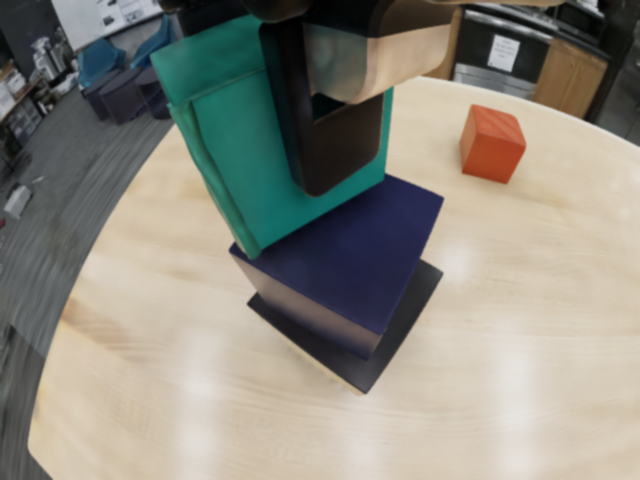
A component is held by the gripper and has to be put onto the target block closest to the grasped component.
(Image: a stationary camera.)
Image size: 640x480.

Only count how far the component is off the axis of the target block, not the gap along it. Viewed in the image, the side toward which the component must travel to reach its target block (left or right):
Right
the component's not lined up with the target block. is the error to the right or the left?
to the left
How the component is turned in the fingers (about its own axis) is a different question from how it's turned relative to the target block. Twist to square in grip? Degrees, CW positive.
-5.4°
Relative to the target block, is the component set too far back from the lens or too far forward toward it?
Too far back from the lens, 17.8 mm.
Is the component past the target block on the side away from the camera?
Yes
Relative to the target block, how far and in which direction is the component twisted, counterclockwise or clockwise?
It's twisted 25.4° clockwise.
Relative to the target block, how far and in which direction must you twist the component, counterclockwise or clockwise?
Twist it 25.4° counterclockwise.
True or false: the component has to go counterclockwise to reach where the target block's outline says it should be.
True.
